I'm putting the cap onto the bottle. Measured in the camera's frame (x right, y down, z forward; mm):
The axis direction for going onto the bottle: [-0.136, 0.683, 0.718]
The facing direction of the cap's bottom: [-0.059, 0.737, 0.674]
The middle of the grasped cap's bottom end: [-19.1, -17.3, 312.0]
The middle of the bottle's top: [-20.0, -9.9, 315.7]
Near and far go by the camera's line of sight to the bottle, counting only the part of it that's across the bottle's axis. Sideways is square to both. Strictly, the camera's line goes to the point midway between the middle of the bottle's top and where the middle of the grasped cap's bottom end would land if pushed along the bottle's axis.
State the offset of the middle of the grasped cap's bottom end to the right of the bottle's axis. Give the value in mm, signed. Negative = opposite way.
-0.3
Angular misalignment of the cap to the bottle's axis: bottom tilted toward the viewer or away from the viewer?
toward
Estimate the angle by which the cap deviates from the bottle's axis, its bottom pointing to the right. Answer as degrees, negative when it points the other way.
5
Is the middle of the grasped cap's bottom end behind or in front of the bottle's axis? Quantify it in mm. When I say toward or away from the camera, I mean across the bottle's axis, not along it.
behind, 2.8 mm
